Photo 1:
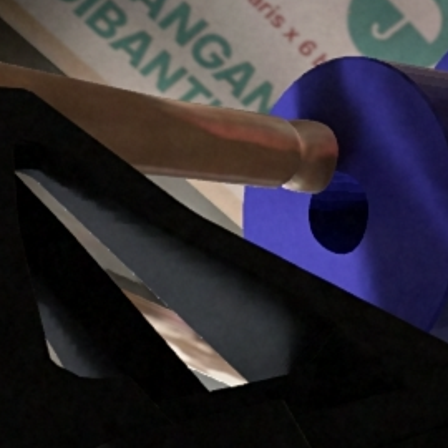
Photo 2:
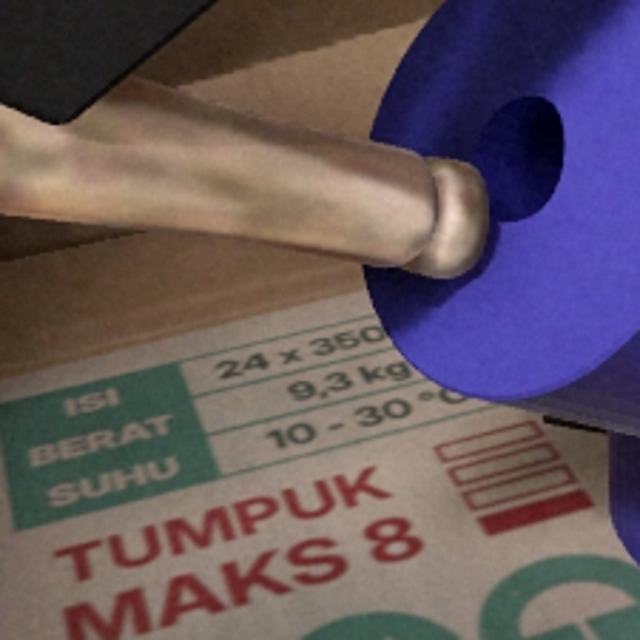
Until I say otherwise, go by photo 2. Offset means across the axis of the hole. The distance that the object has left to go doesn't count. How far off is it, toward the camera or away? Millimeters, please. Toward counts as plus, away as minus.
-5.0 mm
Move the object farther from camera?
No
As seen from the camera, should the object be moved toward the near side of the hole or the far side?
near
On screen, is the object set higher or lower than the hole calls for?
lower
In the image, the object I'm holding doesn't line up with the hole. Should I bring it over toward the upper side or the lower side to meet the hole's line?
upper
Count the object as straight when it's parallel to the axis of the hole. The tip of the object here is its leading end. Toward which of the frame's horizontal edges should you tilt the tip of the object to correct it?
Toward the bottom edge
